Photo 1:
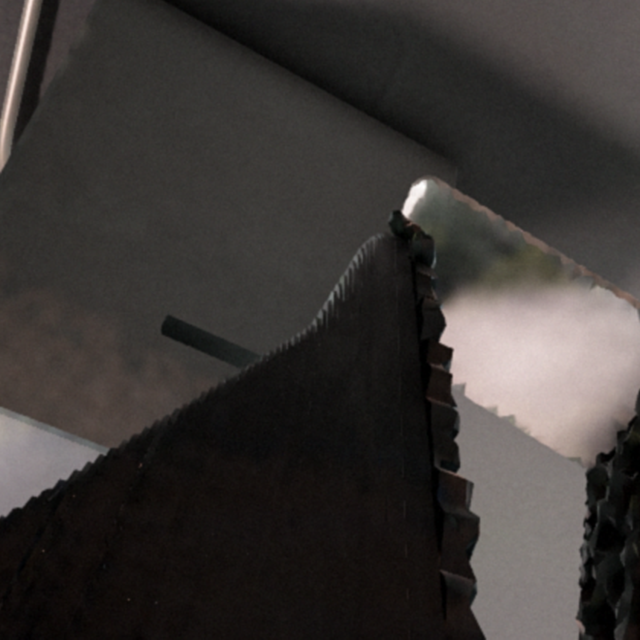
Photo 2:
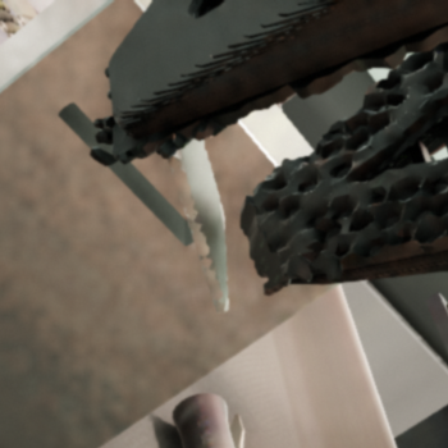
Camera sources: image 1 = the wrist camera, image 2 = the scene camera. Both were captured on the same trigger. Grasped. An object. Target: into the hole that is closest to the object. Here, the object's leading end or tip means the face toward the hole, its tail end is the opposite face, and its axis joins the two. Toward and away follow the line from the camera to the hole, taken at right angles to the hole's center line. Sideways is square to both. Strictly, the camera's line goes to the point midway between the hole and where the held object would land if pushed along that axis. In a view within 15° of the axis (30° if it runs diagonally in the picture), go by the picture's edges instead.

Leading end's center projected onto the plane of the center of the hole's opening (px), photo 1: (322, 544)
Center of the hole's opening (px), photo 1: (278, 374)
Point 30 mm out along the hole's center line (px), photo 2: (121, 267)
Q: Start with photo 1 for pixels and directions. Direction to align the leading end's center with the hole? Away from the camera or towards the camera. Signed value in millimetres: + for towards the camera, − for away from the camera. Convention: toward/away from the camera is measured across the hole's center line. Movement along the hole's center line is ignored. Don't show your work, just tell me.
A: -16
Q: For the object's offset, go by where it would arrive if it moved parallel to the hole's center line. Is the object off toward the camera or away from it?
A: toward
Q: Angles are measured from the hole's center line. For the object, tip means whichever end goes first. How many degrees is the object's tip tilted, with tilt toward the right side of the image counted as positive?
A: 15°
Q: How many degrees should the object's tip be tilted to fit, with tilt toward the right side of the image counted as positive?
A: -15°
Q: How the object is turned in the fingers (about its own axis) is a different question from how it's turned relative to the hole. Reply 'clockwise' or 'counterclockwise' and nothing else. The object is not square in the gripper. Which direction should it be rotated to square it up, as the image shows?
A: counterclockwise
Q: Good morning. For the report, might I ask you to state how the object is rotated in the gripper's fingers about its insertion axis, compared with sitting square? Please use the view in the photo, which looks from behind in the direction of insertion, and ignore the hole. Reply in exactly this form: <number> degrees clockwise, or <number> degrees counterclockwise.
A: 25 degrees clockwise
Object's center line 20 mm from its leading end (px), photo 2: (198, 240)
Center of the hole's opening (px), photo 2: (132, 177)
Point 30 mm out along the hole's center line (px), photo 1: (400, 231)
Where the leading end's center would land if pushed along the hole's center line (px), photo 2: (195, 54)
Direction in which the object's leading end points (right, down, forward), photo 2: [-0.11, -0.74, 0.66]
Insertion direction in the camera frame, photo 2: [-0.13, -0.54, 0.83]
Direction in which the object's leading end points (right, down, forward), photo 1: [-0.39, 0.78, 0.49]
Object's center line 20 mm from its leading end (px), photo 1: (551, 246)
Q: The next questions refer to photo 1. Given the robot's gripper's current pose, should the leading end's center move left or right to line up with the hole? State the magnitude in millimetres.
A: Left, 18 mm
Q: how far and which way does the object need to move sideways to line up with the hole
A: 18 mm left
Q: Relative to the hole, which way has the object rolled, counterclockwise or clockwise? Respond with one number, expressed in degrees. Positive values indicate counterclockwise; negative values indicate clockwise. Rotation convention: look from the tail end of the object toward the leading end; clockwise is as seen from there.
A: -27
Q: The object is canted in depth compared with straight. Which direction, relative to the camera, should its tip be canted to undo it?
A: Away from the camera
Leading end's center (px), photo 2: (196, 134)
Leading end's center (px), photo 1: (473, 399)
